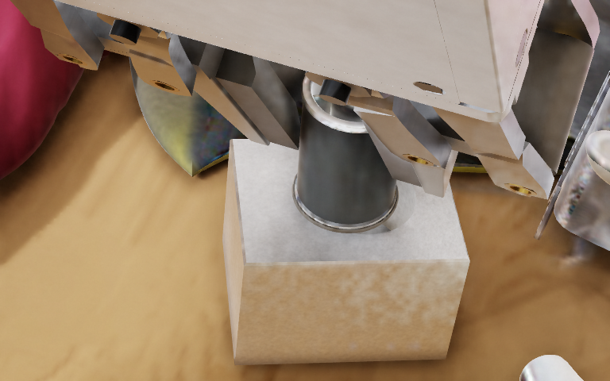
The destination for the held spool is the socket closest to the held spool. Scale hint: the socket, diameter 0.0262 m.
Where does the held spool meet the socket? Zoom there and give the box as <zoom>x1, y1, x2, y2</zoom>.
<zoom>220, 50, 490, 320</zoom>
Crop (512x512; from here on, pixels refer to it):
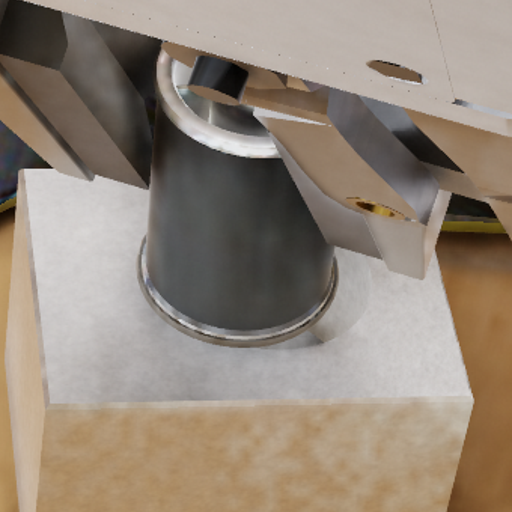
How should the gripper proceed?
Tilt the held spool's back end 3 degrees further from the camera, pivoting on its bottom. Shift the held spool 4 mm to the right and 3 mm further from the camera. Then slide it straight in.
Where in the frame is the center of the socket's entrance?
[268, 274]
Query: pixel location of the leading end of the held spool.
[237, 271]
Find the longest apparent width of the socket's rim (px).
210 px
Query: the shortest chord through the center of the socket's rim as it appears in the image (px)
145 px
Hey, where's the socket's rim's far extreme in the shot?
[279, 204]
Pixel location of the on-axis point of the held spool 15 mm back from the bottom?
[246, 187]
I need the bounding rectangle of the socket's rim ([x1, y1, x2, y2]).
[164, 202, 372, 349]
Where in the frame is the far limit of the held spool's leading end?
[249, 199]
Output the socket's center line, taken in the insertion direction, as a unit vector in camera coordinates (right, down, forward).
[-0.09, 0.71, 0.70]
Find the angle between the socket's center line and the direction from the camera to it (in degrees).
46 degrees
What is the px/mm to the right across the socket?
8.0
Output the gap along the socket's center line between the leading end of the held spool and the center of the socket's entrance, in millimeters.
3 mm
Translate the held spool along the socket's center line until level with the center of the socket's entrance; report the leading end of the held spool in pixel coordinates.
[235, 286]
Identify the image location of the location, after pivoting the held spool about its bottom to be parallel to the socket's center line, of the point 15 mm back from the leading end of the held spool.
[251, 182]
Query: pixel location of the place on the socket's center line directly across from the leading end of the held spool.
[270, 259]
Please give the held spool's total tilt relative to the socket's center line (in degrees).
4 degrees
